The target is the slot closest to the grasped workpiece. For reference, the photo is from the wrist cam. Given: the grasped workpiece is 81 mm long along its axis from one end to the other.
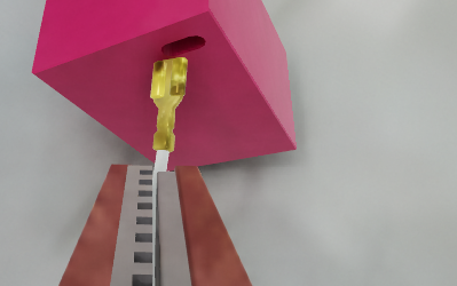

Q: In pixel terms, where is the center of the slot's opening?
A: (183, 46)
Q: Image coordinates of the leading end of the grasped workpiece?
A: (170, 58)
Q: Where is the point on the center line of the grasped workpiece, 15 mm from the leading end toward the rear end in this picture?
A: (167, 133)
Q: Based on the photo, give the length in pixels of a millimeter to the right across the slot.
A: 5.4
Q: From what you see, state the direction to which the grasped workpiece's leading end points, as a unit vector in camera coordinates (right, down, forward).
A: [0.06, -0.97, 0.24]
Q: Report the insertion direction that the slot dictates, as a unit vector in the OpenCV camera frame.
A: [0.06, -0.90, 0.43]
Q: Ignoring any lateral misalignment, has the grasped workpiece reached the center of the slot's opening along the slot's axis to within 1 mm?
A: yes
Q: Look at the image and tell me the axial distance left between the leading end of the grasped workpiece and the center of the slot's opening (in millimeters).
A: 0.4
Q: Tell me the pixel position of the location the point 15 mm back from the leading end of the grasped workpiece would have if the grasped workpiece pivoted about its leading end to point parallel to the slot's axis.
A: (168, 126)
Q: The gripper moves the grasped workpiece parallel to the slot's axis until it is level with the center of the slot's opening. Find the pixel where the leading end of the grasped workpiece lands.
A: (170, 57)
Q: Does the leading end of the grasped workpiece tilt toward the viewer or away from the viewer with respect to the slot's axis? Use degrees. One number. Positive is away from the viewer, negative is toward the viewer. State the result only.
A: -12
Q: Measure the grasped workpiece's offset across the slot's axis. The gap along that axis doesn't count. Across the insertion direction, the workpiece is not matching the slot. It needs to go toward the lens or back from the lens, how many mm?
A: Toward the lens, 3.3 mm.
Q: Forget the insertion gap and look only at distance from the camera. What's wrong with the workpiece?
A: Too far from the camera.
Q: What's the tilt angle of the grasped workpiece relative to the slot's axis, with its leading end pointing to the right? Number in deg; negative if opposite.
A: 1
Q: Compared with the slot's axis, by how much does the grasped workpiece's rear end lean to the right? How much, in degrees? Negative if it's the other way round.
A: -1
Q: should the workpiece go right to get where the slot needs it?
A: yes
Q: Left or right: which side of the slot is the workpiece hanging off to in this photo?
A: left
